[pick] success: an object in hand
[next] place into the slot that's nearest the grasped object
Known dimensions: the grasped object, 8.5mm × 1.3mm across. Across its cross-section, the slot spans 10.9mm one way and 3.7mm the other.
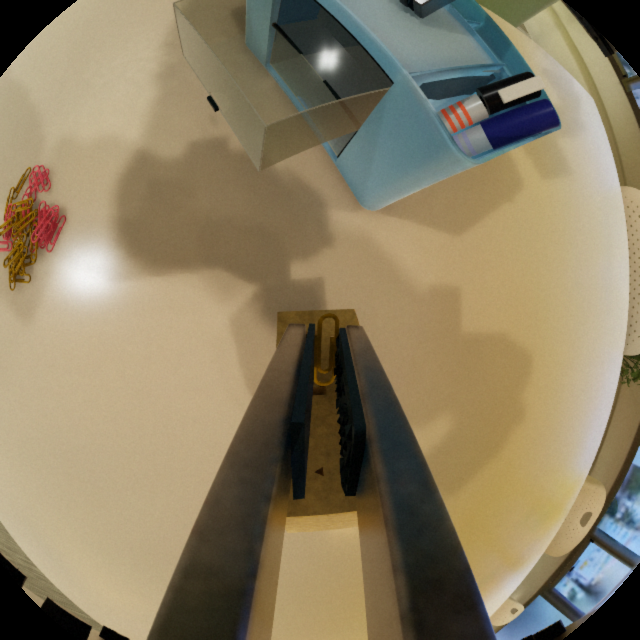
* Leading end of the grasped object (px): x=323, y=385
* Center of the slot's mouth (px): x=312, y=391
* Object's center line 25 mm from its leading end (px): x=326, y=326
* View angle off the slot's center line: 36 deg
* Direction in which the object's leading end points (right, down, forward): [-0.02, 0.88, 0.47]
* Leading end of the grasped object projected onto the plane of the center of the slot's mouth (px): x=323, y=390
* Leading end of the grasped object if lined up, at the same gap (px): x=312, y=386
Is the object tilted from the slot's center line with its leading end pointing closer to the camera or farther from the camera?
Closer
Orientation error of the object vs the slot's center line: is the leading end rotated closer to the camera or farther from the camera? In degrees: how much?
Closer, 11 deg
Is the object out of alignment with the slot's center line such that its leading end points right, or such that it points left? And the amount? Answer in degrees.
Right, 1 deg
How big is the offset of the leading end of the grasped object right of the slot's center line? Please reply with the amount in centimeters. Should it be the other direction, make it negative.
0.43
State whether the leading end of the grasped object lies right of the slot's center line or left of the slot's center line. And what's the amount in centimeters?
Right, 0.43 cm
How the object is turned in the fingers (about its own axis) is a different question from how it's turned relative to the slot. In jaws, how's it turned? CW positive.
-9°
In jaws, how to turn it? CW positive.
+9°
